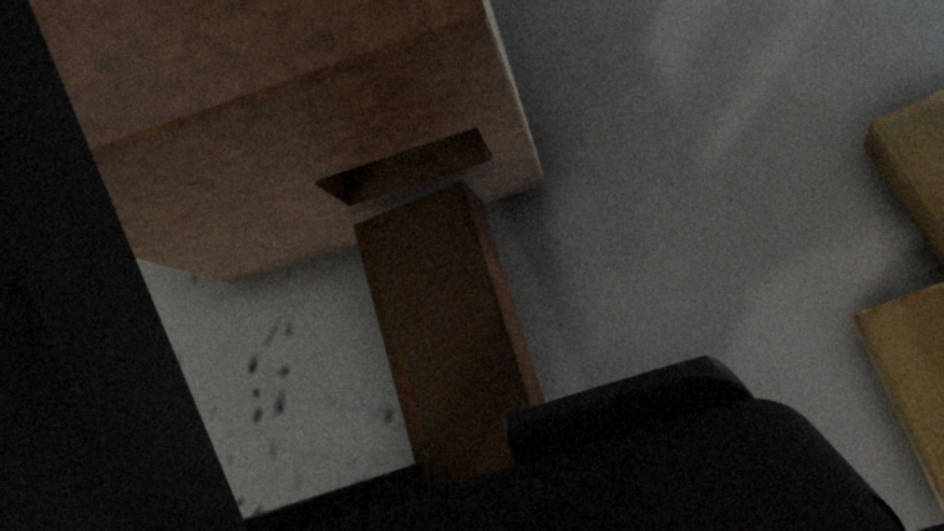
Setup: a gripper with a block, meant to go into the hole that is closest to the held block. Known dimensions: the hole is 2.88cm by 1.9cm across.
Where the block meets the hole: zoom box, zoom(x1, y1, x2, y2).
zoom(210, 40, 700, 530)
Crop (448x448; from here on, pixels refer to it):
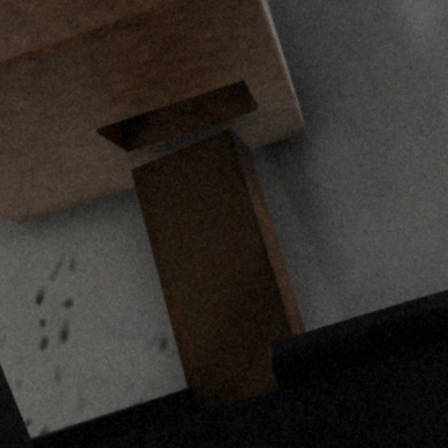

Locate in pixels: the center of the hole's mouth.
[181, 118]

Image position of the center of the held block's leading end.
[190, 157]

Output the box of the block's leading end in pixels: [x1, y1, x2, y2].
[129, 127, 248, 183]

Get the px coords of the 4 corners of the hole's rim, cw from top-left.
[93, 129], [244, 79], [259, 109], [126, 152]

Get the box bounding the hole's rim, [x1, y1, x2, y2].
[93, 79, 259, 152]

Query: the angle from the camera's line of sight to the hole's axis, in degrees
72

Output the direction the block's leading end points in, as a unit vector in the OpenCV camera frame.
[-0.28, -0.91, 0.29]

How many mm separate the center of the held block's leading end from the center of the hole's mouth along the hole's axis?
4 mm

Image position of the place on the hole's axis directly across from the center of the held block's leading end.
[186, 137]

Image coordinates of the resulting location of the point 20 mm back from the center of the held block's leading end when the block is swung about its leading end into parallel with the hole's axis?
[215, 249]

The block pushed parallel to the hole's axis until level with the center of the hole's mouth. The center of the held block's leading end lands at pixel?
[185, 139]

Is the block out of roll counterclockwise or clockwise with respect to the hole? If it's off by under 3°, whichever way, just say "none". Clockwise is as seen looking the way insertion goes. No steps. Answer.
counterclockwise

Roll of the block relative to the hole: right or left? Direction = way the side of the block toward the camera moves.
left

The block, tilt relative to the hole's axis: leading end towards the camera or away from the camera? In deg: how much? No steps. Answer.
6° away

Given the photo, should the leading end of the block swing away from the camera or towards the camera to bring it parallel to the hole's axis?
towards

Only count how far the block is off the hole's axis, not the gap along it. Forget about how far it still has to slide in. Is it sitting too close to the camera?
No

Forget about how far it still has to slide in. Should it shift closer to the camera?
Yes

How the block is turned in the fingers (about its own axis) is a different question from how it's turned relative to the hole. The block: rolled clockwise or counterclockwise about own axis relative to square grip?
counterclockwise

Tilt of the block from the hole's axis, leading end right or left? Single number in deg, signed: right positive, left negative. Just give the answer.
-1

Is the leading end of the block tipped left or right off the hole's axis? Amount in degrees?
1° left

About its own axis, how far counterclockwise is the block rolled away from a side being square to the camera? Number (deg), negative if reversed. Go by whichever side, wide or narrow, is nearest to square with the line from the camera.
16
